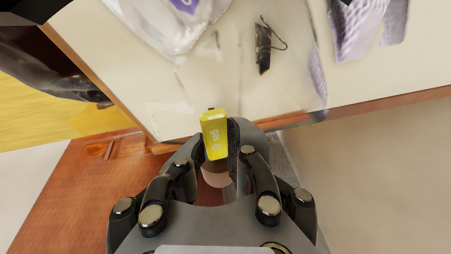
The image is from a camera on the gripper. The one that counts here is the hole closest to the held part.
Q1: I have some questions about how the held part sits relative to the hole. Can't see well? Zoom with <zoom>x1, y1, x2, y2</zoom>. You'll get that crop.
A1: <zoom>170, 90, 270, 190</zoom>
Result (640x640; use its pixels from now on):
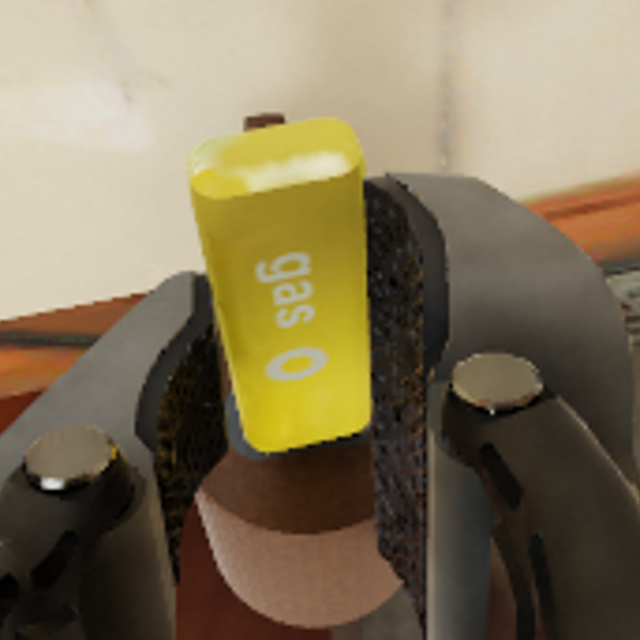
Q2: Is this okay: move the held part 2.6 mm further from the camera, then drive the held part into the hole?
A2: Not yet. Swing the held part's rear end 3 deg nearer to the camera, pivoting on its leading end. Roll it 4 deg clockwise, as seen from its rear end. Then make that move, and guide it straight in.
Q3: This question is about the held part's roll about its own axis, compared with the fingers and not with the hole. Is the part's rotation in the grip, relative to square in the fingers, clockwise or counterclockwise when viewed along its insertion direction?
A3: Counterclockwise
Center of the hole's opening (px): [308, 409]
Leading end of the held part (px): [307, 418]
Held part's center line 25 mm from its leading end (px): [296, 331]
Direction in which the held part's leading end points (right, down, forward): [0.03, 0.65, 0.76]
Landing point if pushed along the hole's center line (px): [307, 423]
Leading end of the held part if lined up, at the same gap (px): [307, 404]
